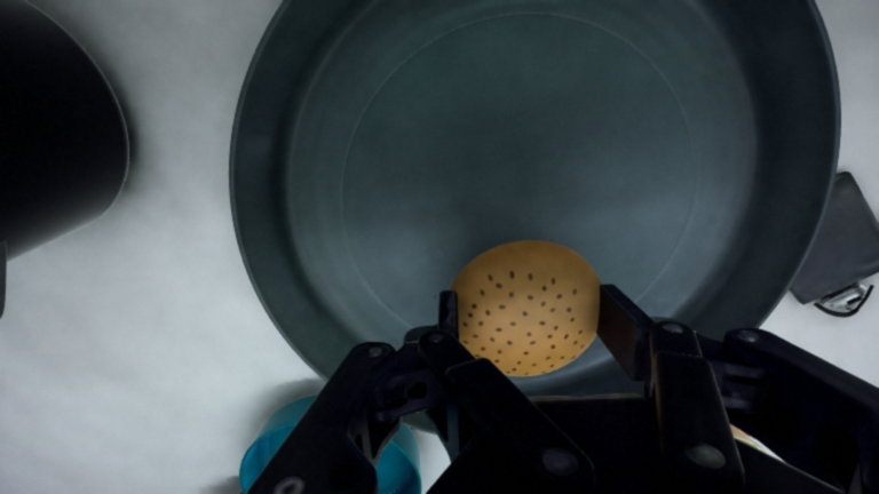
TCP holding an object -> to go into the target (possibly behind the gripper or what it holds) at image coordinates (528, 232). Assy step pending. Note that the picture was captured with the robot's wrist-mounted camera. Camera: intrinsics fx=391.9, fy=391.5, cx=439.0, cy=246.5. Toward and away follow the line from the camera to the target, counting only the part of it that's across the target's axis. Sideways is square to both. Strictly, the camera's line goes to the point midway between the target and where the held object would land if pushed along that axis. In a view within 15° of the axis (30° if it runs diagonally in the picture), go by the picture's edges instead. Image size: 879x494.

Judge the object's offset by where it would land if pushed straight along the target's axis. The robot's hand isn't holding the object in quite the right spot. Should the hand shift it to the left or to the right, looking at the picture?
It should shift it to the right.

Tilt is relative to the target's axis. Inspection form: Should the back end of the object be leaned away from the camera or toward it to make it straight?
The back end should be leaned 4° toward the camera.

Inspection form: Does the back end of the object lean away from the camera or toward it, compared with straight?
The back end leans 4° away from the camera.

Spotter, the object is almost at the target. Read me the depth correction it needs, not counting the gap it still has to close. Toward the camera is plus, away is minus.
+28.2 mm

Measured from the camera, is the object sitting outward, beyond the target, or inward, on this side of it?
Outward
